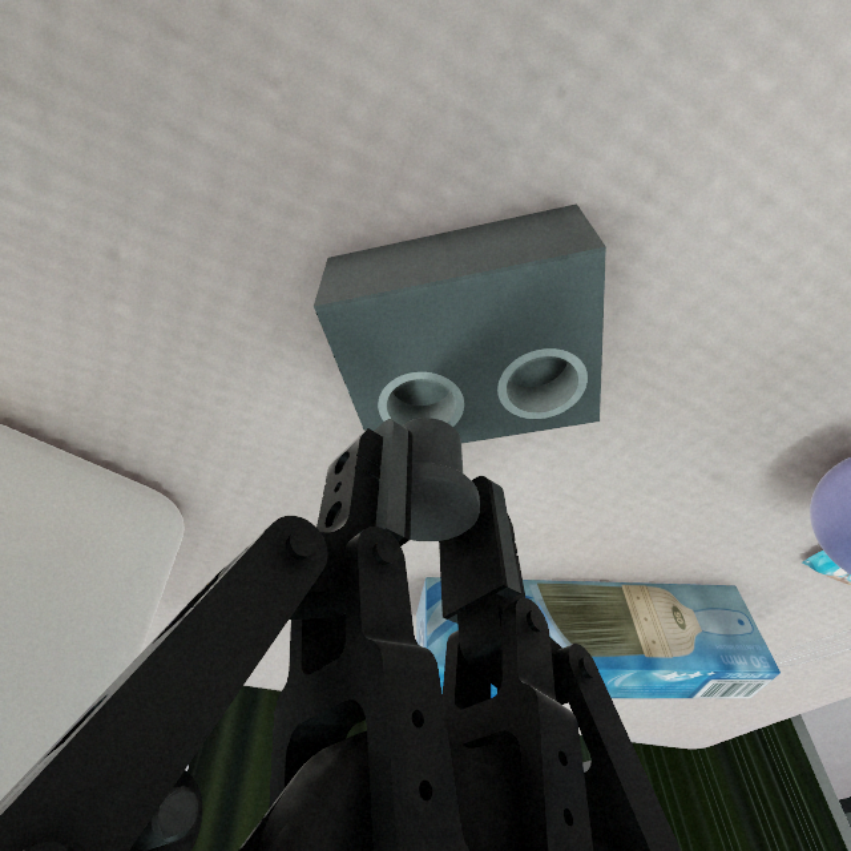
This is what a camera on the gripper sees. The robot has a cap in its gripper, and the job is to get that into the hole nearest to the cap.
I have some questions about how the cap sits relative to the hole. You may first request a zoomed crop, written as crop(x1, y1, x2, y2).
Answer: crop(290, 290, 550, 550)
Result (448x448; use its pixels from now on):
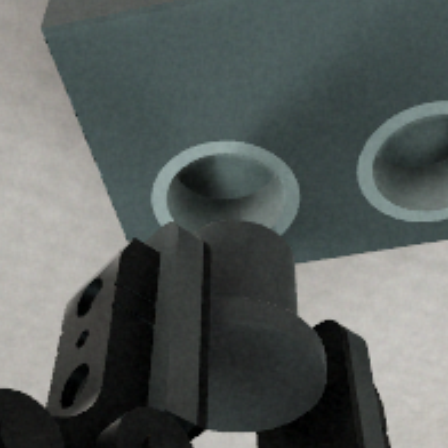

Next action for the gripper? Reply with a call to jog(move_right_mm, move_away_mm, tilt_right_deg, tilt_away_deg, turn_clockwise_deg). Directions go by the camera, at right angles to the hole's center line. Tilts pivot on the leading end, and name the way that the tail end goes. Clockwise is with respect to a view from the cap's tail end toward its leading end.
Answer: jog(-1.8, 1.6, 3, -2, 0)
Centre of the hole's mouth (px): (225, 200)
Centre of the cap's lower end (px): (236, 258)
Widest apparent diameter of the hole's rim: 119 px
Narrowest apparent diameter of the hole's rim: 90 px
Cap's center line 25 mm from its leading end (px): (231, 370)
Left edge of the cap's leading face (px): (178, 257)
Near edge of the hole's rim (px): (224, 153)
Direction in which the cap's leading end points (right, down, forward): [0.03, -0.71, 0.70]
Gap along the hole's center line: 18.0 mm
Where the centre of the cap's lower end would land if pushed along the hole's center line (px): (234, 194)
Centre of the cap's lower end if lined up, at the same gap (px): (226, 264)
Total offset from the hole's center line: 2.4 mm
